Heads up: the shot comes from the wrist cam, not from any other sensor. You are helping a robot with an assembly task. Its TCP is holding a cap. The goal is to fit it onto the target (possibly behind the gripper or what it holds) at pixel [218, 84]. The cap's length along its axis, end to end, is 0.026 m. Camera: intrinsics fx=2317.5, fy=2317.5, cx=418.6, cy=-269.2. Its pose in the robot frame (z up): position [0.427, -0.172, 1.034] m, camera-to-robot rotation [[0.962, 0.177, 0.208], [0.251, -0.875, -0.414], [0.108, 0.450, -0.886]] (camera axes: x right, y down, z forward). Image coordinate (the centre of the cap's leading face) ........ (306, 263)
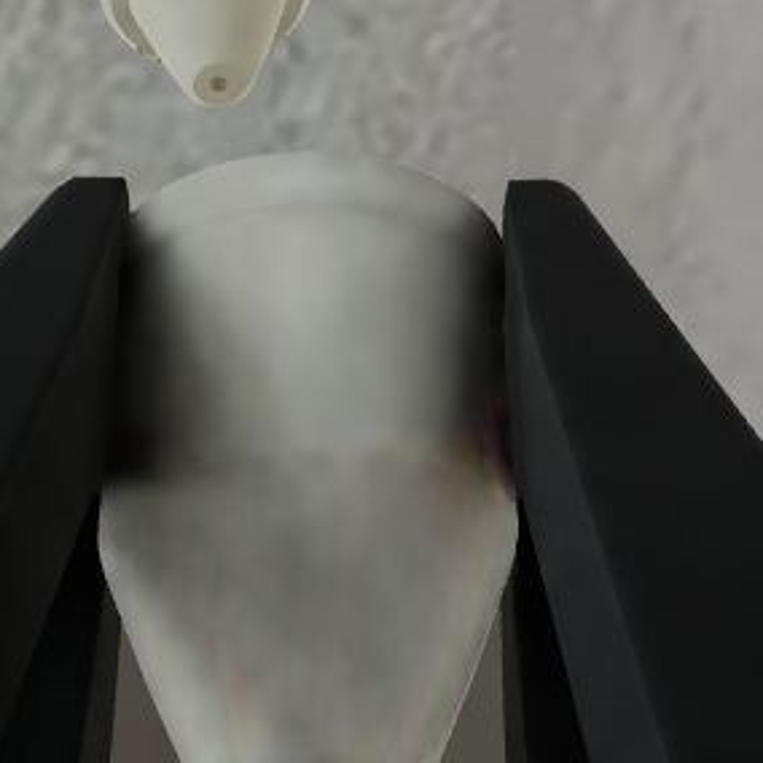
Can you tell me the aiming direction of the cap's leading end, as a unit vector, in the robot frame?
[-0.02, 0.31, -0.95]
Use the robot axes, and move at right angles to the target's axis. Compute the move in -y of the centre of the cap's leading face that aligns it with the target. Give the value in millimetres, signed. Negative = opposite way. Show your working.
Move right ≈ -3.8 mm, along [0.96, 0.28, 0.00]
Move away from the camera ≈ -0.1 mm, along [0.28, -0.96, 0.00]
y: -3.8 × 0.28 + -0.1 × -0.96 = -1.0 mm
Final answer: 1.0
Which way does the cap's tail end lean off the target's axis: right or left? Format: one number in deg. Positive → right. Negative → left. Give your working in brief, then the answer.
Leading end at (306, 263)
20 mm back along its center line: (311, 672)
If it were straight, that would be at (337, 583)
The difference has a component of 32.4 px left
At about 24.04 px/mm, that's 32.4 / 24.04 = 1.3 mm
Its tail end leans asin(1.3 / 20) = 4° that way, so its leading end points right
Final answer: -4
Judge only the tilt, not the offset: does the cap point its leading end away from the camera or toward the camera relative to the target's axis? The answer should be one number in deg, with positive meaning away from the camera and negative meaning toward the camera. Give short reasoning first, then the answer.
If it were straight, the cap would be seen about 40° from end-on
It's seen about 58° from end-on
Its tail end leans 58 - 40 = 18° away from the camera, so its leading end points toward the camera
Final answer: -18
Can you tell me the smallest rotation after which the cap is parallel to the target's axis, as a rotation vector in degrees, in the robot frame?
[-18, -1, 0]
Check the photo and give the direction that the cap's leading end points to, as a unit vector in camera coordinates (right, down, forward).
[-0.05, -0.71, 0.71]
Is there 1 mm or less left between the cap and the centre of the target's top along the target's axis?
No
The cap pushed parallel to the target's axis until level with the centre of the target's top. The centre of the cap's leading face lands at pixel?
(287, 79)
